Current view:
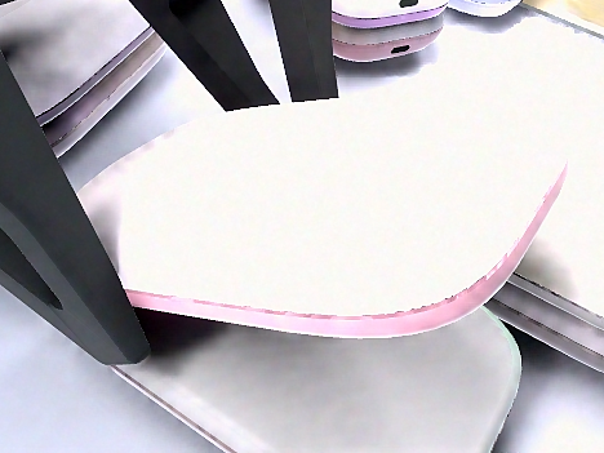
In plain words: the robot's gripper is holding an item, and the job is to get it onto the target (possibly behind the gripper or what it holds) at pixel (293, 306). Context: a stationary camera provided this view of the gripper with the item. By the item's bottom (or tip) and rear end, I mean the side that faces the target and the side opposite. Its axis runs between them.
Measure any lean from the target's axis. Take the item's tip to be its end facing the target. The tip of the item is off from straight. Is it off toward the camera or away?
toward

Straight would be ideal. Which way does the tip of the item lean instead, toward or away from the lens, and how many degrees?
Toward the lens, 17.7°

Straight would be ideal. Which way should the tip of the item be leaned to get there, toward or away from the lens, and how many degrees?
Away from the lens, 17.7°

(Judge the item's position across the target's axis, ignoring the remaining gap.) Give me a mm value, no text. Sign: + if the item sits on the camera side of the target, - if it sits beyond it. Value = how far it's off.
1.0

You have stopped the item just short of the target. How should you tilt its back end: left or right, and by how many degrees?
Right, 23.9°

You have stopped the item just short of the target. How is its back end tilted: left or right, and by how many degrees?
Left, 23.9°
